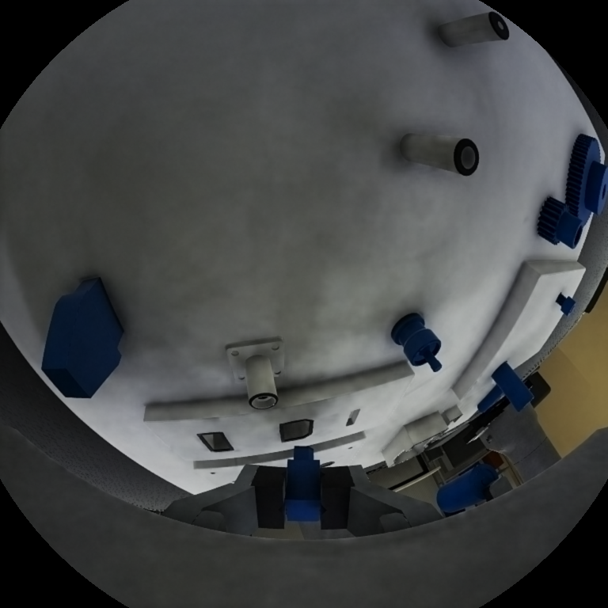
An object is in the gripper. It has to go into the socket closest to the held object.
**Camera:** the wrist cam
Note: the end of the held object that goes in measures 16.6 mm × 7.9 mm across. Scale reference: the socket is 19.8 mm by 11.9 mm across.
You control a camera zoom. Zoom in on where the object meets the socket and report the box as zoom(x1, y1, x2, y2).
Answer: zoom(250, 410, 380, 540)
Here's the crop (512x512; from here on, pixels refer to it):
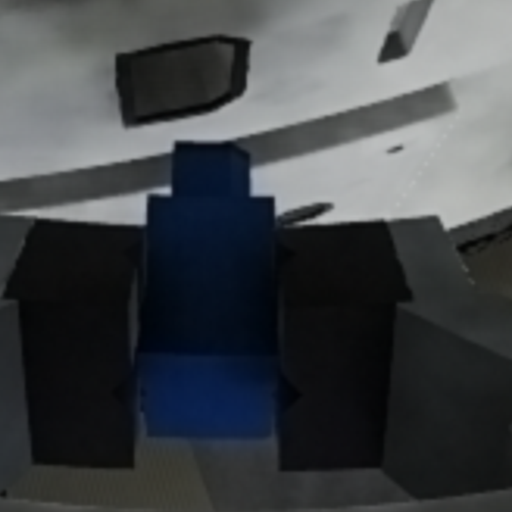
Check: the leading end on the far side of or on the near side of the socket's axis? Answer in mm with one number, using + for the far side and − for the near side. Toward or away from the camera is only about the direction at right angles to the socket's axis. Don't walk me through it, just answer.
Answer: 0.4
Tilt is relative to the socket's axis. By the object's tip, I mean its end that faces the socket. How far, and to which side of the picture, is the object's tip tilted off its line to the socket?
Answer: 13° to the right
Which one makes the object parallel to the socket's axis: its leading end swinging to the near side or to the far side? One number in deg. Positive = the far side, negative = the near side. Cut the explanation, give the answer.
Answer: -21
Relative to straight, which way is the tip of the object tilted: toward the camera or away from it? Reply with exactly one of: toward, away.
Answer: away
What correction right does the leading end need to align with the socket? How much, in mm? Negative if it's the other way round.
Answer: 0.1
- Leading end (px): [212, 187]
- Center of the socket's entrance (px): [183, 83]
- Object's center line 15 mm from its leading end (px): [210, 300]
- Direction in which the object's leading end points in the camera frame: [0.01, -0.30, 0.96]
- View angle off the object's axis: 54°
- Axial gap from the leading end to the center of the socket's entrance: 13.2 mm
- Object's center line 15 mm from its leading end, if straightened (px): [248, 311]
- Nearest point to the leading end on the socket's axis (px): [212, 186]
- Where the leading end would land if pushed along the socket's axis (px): [183, 84]
